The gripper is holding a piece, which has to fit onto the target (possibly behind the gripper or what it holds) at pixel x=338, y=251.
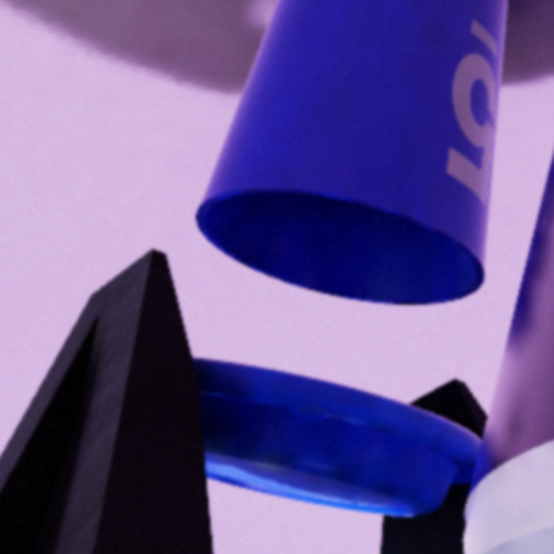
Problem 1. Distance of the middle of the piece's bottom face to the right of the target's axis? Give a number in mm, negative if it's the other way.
-0.5

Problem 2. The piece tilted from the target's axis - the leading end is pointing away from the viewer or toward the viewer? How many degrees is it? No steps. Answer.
3.9° toward

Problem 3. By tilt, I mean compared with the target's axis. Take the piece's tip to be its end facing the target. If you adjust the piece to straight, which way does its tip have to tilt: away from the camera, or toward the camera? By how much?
Away from the camera, 3.9 degrees

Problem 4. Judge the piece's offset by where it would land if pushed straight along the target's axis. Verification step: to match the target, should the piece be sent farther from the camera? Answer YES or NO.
YES

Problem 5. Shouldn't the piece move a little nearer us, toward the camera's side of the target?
No
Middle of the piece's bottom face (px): (297, 407)
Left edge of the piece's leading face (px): (106, 365)
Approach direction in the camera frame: [0.21, -0.89, 0.41]
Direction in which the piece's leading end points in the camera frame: [0.21, -0.92, 0.35]
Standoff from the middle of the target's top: 17.8 mm
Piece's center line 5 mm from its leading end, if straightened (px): (286, 458)
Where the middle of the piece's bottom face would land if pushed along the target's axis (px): (336, 239)
